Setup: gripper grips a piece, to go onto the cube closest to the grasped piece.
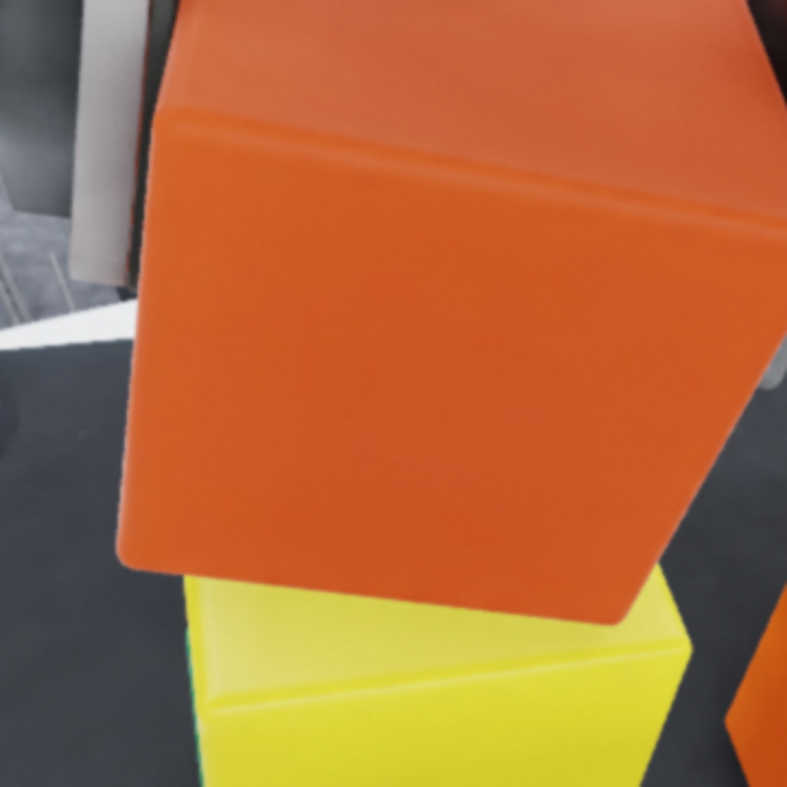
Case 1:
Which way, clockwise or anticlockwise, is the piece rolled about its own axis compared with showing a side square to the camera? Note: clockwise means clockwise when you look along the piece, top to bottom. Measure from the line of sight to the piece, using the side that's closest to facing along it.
Anticlockwise

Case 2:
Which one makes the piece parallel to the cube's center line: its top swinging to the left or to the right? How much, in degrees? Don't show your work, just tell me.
Left, 8.6°

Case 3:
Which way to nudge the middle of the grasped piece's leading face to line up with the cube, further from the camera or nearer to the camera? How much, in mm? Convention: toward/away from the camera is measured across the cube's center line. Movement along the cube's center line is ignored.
Nearer, 5.6 mm

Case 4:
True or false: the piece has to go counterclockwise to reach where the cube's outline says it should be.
True.

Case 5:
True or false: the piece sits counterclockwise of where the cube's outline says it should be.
False.
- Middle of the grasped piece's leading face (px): [379, 420]
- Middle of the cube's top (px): [409, 489]
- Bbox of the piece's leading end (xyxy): [112, 241, 623, 635]
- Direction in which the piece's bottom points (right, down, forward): [-0.23, 0.68, 0.70]
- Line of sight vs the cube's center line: 41.5°
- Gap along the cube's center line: 4.5 mm
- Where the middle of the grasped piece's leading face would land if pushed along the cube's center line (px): [377, 448]
